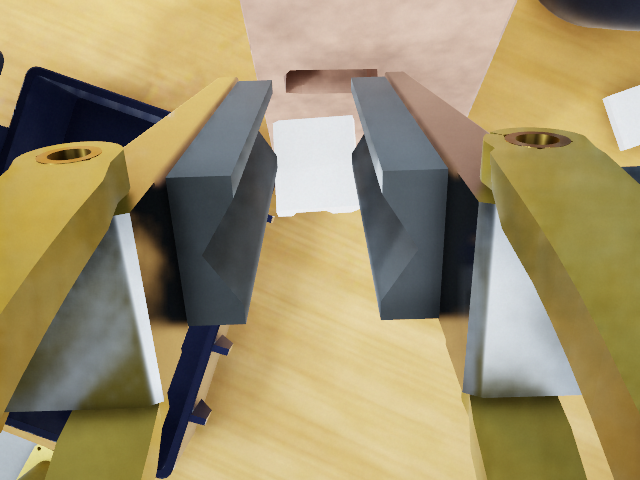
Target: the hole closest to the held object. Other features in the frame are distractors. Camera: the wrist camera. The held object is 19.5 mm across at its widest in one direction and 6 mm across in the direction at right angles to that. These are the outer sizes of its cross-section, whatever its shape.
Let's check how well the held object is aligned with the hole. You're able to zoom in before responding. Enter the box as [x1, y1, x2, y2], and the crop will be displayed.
[170, 0, 440, 270]
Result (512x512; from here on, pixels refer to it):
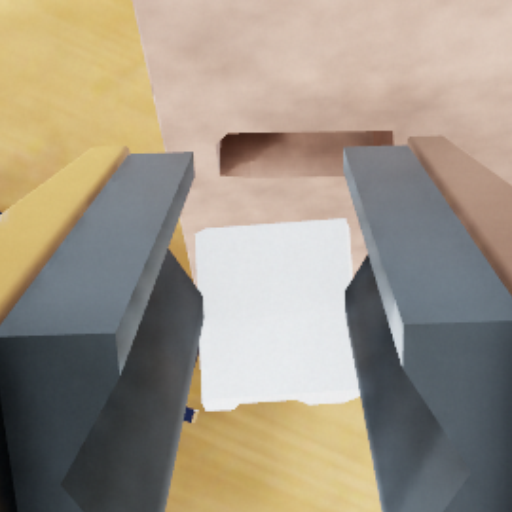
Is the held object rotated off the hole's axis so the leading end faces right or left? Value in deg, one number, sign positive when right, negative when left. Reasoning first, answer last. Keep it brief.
Leading end at (272, 233)
20 mm back along its center line: (281, 385)
If it were straight, that would be at (272, 379)
The difference has a component of 8.7 px right
At about 8.15 px/mm, that's 8.7 / 8.15 = 1.1 mm
Its rear end leans asin(1.1 / 20) = 3° that way, so its leading end points left
=> -3
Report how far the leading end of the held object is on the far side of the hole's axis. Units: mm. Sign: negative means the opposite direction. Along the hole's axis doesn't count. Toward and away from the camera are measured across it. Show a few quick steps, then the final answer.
Leading end at (272, 233), hole at (305, 155)
Gap along the axis ≈ 15.2 mm
Pushed straight in, it lands at (272, 131)
Its miss has a component of 24.4 px towards the camera
Scale that way ≈ 4.35 px/mm
Offset = 24.4 / 4.35 = 5.6 mm
=> -5.6
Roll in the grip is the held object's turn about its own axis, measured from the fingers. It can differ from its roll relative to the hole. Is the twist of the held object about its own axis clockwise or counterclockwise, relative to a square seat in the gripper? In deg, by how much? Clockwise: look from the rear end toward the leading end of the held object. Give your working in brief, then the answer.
Across its leading end, its midline runs from (196, 238) to (348, 227)
Square in the fingers, that would run from (196, 237) to (348, 228)
So it's rolled about 2° counterclockwise
=> Counterclockwise, 2°
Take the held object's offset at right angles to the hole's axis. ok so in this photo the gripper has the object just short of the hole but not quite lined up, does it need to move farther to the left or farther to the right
farther to the right
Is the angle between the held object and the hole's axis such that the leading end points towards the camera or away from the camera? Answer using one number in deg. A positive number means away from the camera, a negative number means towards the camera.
-7
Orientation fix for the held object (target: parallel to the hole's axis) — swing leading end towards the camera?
No
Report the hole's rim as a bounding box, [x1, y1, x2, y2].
[216, 130, 394, 177]
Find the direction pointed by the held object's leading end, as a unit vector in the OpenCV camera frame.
[-0.06, -0.98, 0.20]
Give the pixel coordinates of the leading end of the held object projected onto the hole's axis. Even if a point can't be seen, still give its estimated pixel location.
(306, 254)
